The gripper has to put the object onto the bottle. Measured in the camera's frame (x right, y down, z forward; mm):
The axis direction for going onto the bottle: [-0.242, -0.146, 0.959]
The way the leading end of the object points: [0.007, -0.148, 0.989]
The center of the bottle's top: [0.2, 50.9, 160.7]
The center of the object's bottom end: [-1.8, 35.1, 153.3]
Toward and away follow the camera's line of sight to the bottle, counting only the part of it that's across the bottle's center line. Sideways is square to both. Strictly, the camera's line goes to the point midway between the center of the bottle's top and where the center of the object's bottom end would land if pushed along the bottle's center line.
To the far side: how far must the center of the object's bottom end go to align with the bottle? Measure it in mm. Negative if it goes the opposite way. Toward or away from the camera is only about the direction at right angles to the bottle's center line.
+16.2
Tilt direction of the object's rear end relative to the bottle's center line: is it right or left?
Left
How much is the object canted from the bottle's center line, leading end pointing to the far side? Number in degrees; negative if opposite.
+7
